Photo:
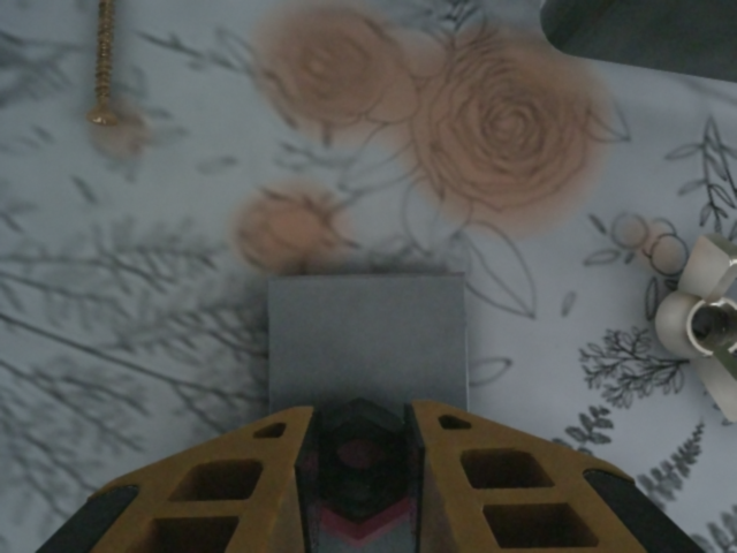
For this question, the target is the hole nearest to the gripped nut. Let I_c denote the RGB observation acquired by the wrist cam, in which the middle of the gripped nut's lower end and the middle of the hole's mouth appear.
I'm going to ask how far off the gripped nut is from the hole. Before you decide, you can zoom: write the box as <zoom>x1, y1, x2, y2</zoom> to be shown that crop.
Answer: <zoom>200, 173, 580, 553</zoom>
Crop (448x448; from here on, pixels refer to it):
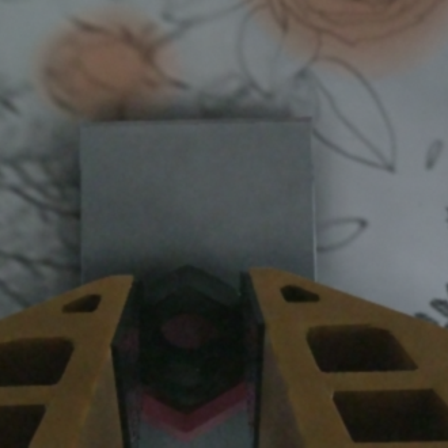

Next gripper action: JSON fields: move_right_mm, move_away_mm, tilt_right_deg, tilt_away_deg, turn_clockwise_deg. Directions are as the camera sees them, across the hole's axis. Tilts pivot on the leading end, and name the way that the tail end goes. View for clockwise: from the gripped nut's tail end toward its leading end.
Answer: {"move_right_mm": -0.4, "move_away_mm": 8.4, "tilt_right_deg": -1, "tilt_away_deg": -7, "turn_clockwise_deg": 0}

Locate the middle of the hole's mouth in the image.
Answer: [184, 363]

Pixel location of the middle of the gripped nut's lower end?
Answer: [188, 317]

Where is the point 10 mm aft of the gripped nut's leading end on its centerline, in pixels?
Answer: [188, 346]

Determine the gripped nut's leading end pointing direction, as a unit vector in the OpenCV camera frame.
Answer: [-0.01, -0.11, 0.99]

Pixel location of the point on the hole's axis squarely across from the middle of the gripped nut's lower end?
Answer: [184, 366]

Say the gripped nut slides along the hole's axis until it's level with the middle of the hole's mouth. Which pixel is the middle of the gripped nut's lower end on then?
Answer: [188, 315]
